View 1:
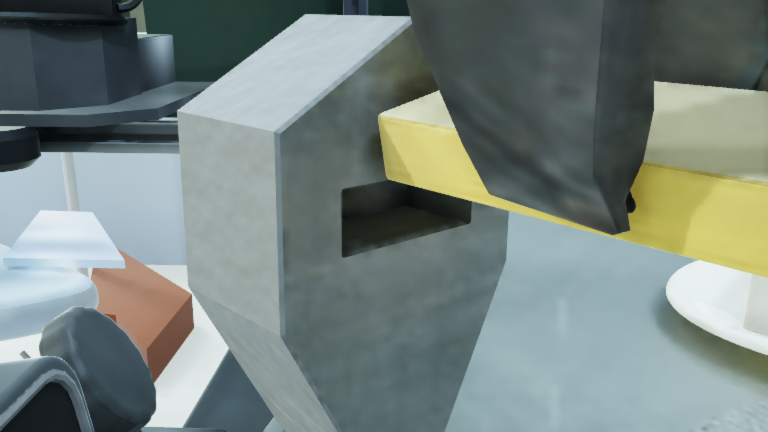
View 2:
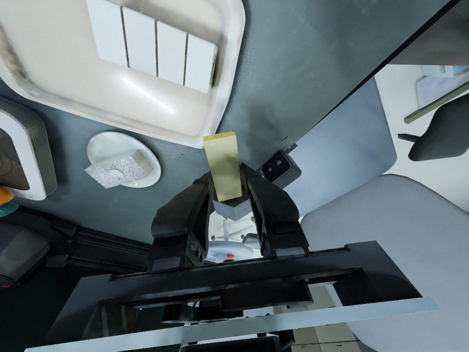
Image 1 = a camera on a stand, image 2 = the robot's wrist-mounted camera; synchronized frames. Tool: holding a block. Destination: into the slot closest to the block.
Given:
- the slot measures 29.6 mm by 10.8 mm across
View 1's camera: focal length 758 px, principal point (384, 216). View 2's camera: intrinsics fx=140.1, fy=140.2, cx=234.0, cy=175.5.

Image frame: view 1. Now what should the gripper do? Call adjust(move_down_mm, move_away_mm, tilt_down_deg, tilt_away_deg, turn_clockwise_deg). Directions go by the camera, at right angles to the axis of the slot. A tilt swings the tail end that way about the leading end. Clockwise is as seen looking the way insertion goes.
adjust(14.9, -0.2, -1, 0, 12)
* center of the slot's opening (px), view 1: (411, 207)
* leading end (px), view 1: (443, 119)
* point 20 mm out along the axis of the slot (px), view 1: (509, 234)
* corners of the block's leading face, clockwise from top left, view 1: (372, 115), (498, 66), (502, 123), (381, 178)
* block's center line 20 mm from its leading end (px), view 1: (547, 136)
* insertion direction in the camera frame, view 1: [-0.68, -0.20, 0.71]
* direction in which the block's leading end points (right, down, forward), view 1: [-0.68, -0.21, 0.71]
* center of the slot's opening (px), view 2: (232, 189)
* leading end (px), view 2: (229, 196)
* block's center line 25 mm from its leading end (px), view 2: (226, 180)
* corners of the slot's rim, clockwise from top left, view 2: (221, 187), (243, 185), (244, 190), (221, 193)
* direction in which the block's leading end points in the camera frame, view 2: [0.10, 0.77, 0.63]
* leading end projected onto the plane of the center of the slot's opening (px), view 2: (229, 197)
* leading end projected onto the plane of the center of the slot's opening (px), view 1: (432, 117)
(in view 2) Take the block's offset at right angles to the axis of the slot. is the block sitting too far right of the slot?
no
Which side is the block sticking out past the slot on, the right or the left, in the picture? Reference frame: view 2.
left
